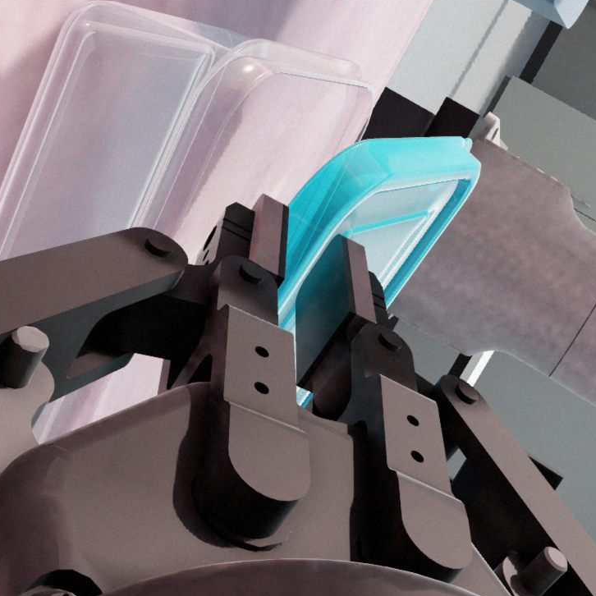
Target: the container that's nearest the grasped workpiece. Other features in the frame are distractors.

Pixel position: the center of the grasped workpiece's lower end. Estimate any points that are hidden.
(292, 324)
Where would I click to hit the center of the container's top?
(233, 282)
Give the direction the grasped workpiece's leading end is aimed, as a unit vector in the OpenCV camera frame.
[-0.74, -0.64, 0.23]
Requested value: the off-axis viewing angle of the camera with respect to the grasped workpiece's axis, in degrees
75
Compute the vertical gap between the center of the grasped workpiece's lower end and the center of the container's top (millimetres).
16.0
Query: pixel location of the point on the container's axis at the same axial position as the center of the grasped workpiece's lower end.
(277, 311)
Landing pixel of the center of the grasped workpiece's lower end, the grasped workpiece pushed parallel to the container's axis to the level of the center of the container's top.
(251, 297)
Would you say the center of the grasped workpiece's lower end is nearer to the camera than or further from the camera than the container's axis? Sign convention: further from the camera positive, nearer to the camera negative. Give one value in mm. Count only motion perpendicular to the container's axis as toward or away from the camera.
23.0
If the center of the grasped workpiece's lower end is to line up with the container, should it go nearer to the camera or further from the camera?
Nearer
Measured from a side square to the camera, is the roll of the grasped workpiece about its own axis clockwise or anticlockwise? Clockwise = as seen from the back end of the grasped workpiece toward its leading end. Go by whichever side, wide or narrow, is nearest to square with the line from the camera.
Anticlockwise
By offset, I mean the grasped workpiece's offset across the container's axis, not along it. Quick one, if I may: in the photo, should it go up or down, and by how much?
Up, 0.9 mm
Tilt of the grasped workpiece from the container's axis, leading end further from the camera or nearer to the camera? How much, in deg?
1 deg further
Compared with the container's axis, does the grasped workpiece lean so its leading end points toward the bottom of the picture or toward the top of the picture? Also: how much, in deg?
9 deg up
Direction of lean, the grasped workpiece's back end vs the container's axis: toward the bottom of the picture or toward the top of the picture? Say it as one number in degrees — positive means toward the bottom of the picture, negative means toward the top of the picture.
9
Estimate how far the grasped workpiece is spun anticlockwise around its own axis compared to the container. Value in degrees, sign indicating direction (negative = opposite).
4
